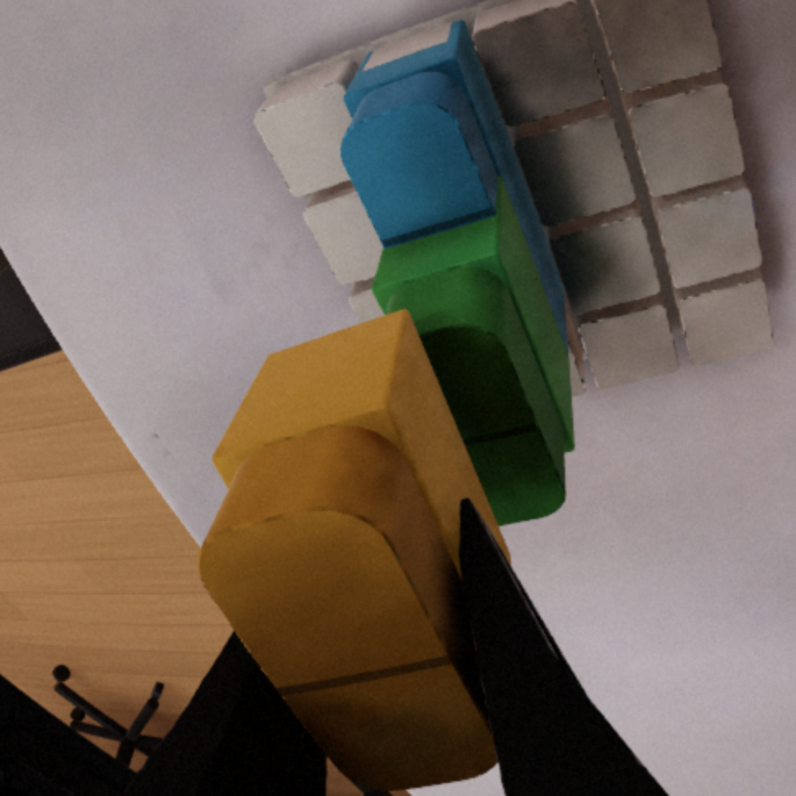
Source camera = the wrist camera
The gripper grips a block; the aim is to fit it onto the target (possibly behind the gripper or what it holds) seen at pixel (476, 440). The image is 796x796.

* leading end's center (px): (395, 464)
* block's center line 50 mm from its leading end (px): (365, 642)
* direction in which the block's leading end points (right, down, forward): [0.05, -0.38, 0.92]
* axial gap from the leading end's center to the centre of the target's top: 10.8 mm
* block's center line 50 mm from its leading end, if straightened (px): (357, 685)
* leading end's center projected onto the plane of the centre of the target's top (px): (401, 426)

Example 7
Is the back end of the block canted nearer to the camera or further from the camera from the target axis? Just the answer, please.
nearer

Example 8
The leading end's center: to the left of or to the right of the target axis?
left

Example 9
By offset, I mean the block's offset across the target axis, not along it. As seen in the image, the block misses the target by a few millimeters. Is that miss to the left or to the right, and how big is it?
To the left, 16.0 mm

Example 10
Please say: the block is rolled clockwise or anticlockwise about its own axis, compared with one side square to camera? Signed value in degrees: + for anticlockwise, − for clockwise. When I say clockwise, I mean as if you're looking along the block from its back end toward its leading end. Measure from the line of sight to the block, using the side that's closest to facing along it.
+30.2
